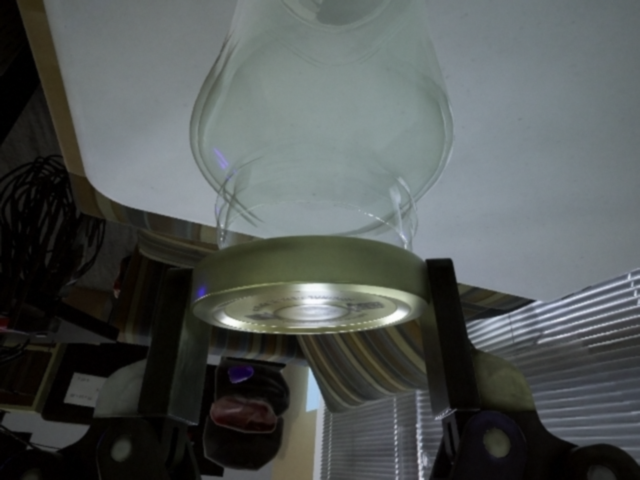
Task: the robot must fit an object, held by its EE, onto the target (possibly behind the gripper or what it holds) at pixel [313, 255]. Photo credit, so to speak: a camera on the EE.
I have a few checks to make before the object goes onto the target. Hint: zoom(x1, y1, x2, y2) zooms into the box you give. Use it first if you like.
zoom(110, 60, 480, 430)
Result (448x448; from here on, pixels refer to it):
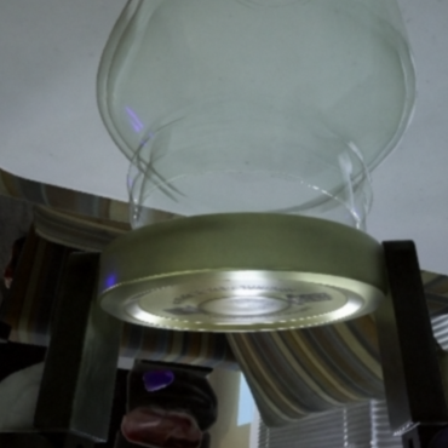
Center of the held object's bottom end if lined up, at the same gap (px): [244, 260]
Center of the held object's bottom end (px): [243, 265]
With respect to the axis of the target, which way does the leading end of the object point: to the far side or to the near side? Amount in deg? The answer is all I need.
7.3 degrees to the near side
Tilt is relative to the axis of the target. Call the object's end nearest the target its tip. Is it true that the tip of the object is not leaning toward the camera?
No
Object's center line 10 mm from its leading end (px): [244, 306]
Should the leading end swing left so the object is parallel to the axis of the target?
No
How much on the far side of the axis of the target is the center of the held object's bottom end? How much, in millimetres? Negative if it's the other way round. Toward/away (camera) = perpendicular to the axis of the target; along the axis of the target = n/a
+2.6
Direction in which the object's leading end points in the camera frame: [-0.02, -0.92, 0.38]
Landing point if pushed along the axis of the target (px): [245, 242]
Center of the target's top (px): [246, 237]
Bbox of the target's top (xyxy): [127, 168, 365, 282]
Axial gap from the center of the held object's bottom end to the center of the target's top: 6.2 mm
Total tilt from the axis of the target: 8.9 degrees
